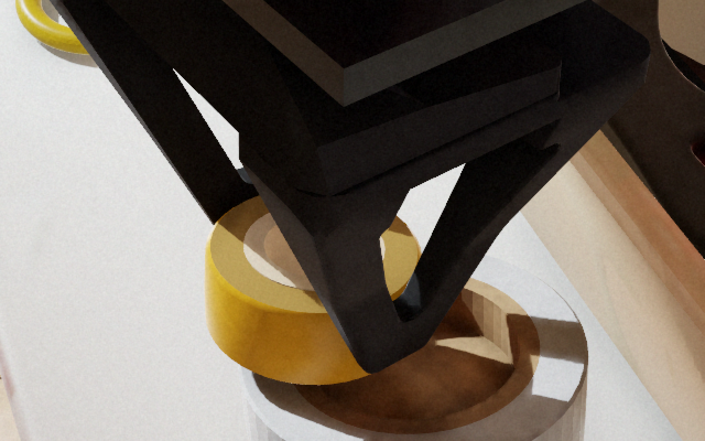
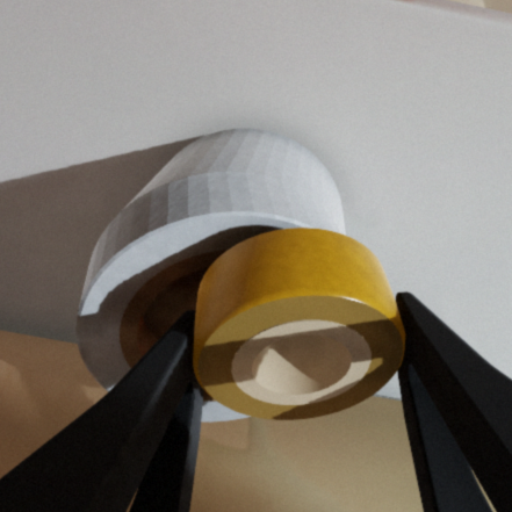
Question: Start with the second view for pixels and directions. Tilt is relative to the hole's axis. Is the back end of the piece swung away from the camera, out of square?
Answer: Yes
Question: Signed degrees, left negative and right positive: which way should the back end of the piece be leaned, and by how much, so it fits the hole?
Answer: +6°
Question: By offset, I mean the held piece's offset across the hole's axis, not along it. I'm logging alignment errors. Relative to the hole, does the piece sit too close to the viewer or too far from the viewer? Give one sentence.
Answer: It sits too close to the viewer.
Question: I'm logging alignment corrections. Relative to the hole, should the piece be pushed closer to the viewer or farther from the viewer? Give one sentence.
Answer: It should be pushed farther from the viewer.
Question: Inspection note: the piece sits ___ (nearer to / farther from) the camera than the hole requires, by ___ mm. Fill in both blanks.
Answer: Nearer to, 13 mm
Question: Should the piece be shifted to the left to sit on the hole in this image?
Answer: Yes
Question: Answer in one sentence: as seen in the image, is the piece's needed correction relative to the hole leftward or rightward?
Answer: Its needed correction is leftward.
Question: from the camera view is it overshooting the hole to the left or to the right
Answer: to the right
